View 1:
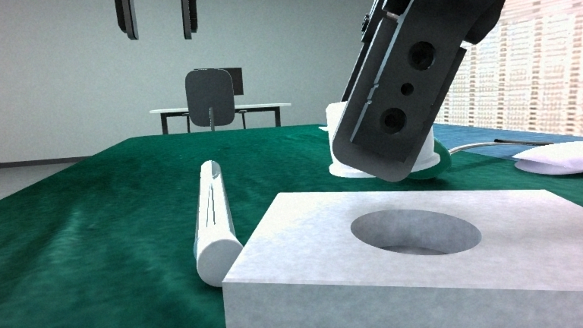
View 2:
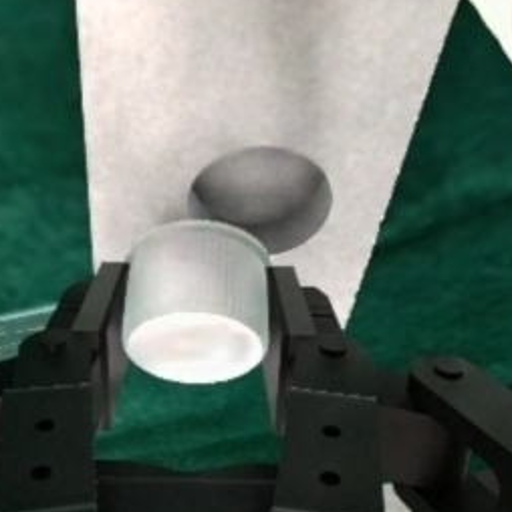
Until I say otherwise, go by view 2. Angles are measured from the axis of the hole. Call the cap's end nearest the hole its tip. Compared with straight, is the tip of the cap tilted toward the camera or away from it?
The tip is tilted 6° toward the camera.
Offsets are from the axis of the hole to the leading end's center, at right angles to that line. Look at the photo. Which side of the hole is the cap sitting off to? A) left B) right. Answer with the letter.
A
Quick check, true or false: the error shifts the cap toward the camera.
False
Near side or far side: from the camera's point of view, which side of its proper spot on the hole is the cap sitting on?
Far side
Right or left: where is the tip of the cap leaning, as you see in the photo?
right
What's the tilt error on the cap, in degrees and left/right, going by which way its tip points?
2° right
